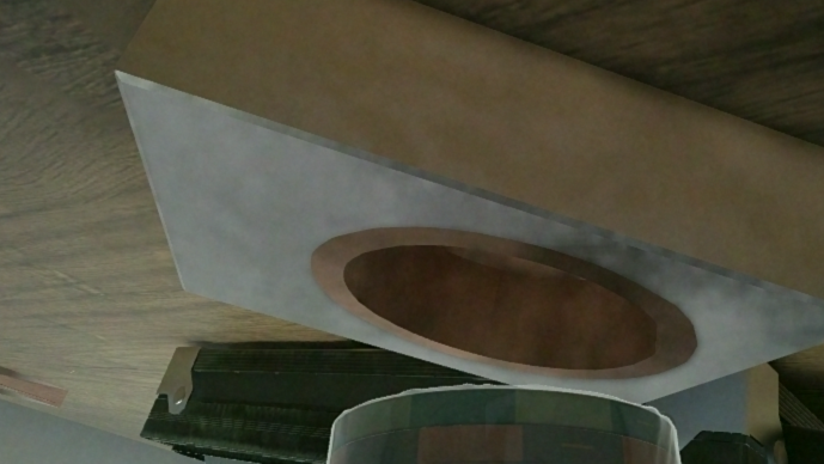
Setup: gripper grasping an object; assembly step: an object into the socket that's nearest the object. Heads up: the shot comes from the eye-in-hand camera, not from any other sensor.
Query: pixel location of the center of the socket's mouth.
(499, 316)
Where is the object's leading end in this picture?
(504, 429)
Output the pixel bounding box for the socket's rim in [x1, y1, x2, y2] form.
[343, 245, 660, 369]
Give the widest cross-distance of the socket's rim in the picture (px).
324 px
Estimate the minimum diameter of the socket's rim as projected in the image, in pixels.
103 px
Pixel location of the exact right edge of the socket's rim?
(659, 351)
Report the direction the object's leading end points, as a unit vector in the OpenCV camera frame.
[0.01, -0.80, 0.59]
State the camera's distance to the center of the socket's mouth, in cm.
10.1 cm
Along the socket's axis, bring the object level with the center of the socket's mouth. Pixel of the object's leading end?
(525, 315)
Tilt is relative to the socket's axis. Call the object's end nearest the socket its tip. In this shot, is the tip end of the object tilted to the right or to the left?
It's tilted to the left.
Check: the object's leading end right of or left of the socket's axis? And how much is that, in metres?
right, 0.0034 m
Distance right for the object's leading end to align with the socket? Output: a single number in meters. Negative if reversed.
-0.0034
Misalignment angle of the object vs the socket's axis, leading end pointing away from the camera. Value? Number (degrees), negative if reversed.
3.5
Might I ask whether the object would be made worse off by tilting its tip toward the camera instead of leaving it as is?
No
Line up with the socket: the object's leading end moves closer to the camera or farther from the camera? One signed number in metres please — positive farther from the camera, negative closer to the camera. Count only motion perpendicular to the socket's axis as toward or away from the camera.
0.0031
